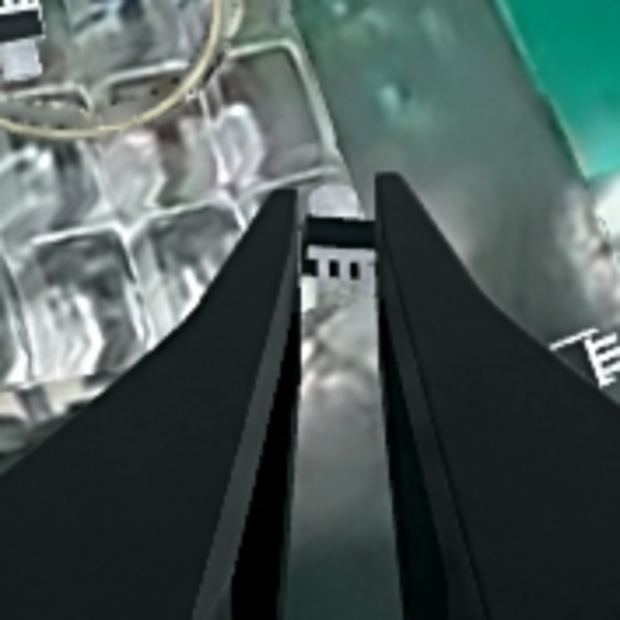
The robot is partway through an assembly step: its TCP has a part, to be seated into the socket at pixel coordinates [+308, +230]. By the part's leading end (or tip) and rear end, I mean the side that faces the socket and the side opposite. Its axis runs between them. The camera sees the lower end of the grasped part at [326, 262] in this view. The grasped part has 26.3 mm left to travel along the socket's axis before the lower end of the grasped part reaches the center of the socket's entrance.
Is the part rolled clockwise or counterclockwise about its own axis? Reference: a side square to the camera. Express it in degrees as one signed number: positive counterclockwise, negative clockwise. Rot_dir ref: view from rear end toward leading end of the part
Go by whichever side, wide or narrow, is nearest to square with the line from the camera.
+28
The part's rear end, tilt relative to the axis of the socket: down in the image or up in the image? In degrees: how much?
Up, 16°
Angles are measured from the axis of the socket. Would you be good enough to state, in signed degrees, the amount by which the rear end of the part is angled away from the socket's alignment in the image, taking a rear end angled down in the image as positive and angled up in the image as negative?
-16°
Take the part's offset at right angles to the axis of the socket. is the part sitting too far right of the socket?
no
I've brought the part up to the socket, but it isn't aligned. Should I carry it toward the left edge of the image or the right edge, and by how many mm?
The right edge, 3.8 mm
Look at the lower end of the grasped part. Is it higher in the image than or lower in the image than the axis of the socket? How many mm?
Lower, 8.9 mm
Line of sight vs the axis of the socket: 17°
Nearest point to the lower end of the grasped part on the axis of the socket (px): [354, 201]
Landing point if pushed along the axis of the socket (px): [284, 281]
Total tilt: 16°
